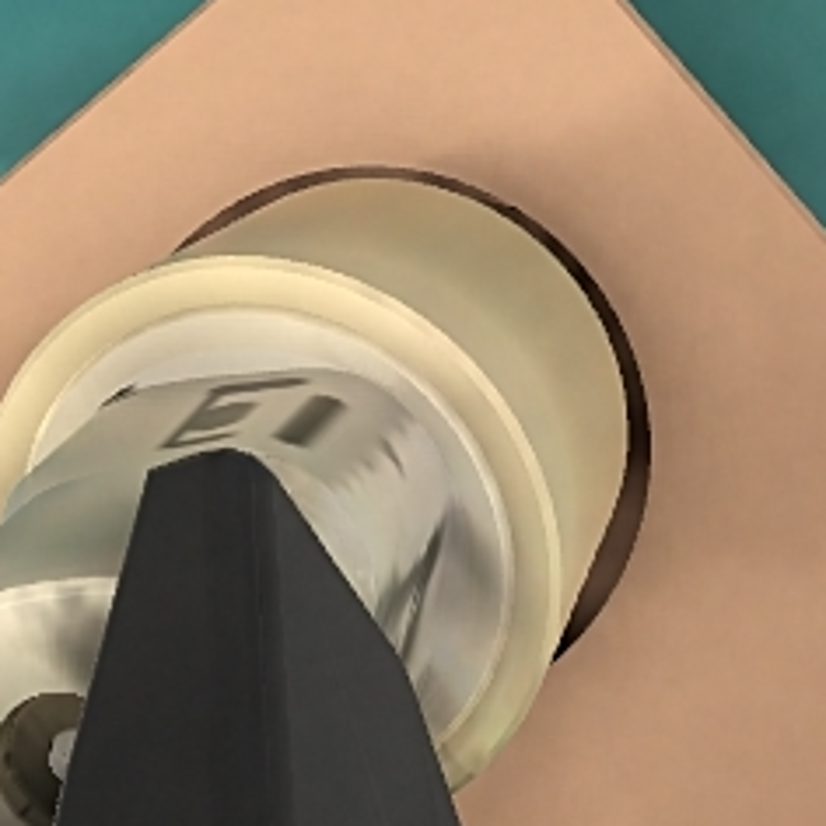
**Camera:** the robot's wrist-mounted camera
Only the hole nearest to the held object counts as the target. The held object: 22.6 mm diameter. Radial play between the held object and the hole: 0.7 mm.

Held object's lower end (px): (393, 410)
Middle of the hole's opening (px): (372, 444)
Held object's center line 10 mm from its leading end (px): (329, 480)
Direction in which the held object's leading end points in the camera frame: [0.24, -0.18, 0.95]

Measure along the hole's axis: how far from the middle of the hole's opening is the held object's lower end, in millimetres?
Hard to tell when looking along the axis: roughly 2 to 20 mm. A look from the side would settle it.
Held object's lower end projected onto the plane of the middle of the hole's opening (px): (409, 411)
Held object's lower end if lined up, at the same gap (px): (355, 444)

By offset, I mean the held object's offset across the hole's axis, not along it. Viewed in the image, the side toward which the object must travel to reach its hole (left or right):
Left

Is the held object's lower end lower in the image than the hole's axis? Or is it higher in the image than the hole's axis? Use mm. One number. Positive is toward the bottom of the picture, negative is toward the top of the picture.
-1

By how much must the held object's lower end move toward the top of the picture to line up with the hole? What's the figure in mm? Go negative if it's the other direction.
-1

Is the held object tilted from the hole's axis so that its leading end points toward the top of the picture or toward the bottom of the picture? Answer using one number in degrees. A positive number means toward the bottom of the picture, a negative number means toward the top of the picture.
-15.9

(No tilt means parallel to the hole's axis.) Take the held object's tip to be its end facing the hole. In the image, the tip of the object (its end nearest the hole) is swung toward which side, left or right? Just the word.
right

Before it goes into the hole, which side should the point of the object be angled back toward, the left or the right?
It should be angled back toward the left.
